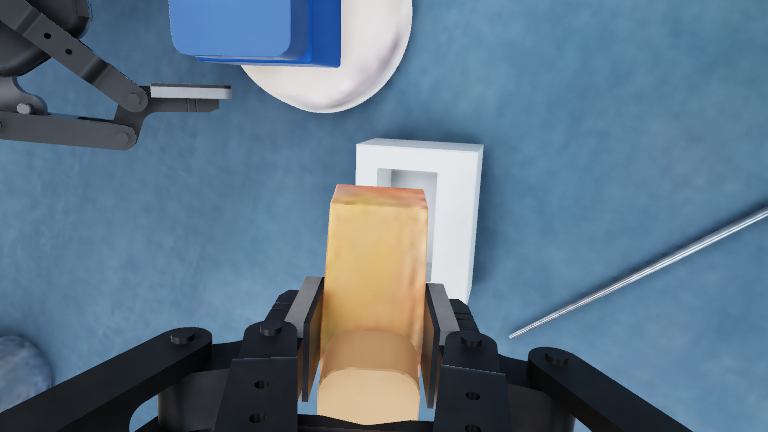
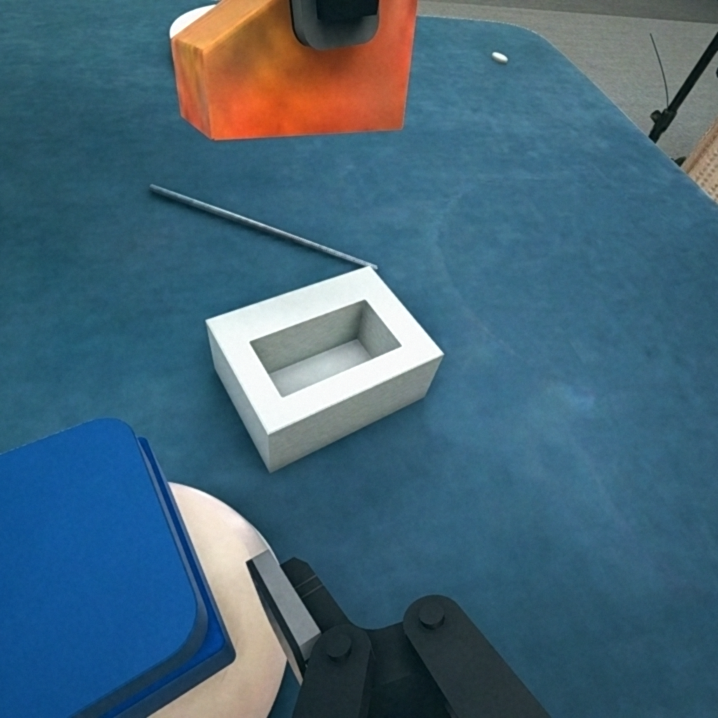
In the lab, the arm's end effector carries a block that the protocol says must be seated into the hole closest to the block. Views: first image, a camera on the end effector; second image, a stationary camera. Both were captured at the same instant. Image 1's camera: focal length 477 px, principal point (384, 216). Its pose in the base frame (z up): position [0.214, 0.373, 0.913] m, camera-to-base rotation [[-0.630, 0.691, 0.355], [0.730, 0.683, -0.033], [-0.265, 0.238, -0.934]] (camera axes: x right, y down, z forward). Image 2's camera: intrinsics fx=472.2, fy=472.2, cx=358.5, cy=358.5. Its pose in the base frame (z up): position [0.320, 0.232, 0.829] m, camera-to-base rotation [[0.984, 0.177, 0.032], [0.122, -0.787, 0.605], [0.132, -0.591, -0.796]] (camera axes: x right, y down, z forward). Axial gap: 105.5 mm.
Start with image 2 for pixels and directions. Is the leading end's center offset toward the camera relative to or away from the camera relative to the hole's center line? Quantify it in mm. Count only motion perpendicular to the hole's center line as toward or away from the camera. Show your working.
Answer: Image 2: leading end at (294, 122), hole at (327, 344)
Image 1: leading end at (375, 266), hole at (404, 225)
Let g be the gap along the axis, d the offset away from image 2's camera, and s the offset to the right in image 2
s ≈ -18.7 mm
In image 2 it looks 67.4 mm out along the axis: 0.62 g + 0.78 d + 0.05 s = 67.4
In image 1 it looks 1.8 mm across the axis (right is positive): 1.0 d + 0.09 s = 1.8
Solving: g = 105.8 mm, d = 3.5 mm
So: Away, 3.5 mm

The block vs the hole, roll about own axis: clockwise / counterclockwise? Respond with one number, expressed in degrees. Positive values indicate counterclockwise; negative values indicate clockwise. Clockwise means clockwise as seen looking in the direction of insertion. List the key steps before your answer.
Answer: Across its leading end, its midline runs from (194, 126) to (377, 118)
Matched to the hole, that would run from (196, 127) to (375, 118)
So it's rolled about 2° clockwise
So: -2

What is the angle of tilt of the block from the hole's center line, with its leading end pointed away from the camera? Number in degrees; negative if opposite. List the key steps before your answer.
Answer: If it were straight, the block would be seen about 63° from end-on
It's seen about 79° from end-on
Its back end leans 79 - 63 = 16° away from the camera, so its leading end points toward the camera
So: -16

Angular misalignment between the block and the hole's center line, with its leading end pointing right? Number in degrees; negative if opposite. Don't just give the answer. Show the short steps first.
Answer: Leading end at (294, 122)
20 mm back along its center line: (294, 46)
If it were straight, that would be at (296, 51)
The difference has a component of 3.7 px left
At about 3.59 px/mm, that's 3.7 / 3.59 = 1.0 mm
Its back end leans asin(1.0 / 20) = 3° that way, so its leading end points right
So: 3
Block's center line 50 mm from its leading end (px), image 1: (371, 348)
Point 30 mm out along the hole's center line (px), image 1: (391, 240)
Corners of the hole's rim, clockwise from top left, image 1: (377, 167), (437, 172), (430, 282), (374, 274)
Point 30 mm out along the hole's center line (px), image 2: (332, 301)
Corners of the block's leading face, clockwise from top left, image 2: (180, 115), (354, 109), (403, 129), (211, 140)
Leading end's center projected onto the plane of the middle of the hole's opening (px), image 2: (289, 335)
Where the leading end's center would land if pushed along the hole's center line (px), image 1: (427, 204)

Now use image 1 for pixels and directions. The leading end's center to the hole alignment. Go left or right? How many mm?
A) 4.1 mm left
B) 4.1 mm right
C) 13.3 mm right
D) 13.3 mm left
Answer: D

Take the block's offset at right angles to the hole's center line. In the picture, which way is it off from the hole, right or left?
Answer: right
